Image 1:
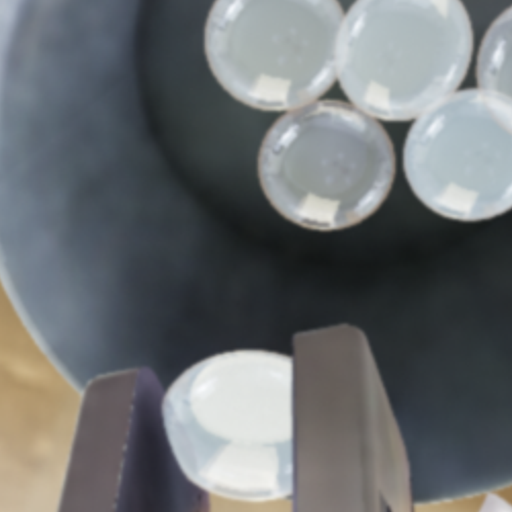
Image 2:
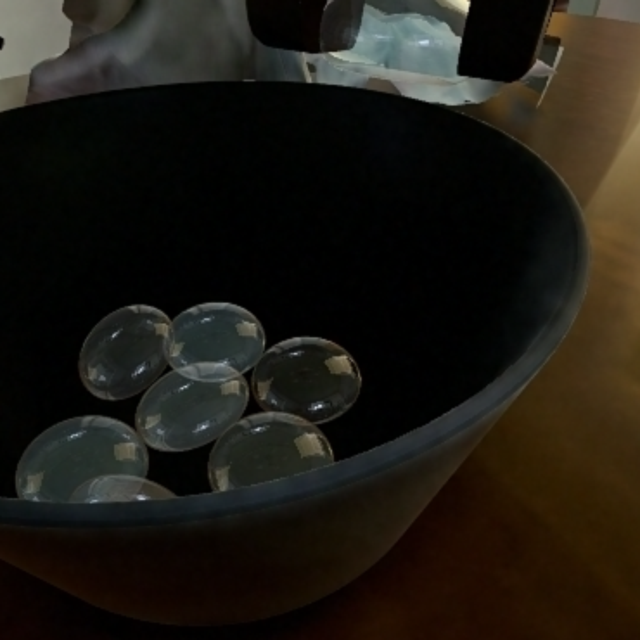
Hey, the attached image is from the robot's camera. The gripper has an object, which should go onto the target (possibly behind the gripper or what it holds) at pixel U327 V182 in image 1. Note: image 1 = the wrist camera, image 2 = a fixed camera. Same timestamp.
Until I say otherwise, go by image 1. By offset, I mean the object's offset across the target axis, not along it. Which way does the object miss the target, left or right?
left
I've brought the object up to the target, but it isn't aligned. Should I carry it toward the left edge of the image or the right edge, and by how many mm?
The right edge, 8 mm
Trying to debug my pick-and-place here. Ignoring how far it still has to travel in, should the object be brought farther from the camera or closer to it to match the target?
Closer
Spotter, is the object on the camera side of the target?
No
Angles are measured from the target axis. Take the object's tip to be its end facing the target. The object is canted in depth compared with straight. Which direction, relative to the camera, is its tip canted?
Toward the camera
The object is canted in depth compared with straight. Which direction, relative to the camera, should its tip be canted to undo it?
Away from the camera
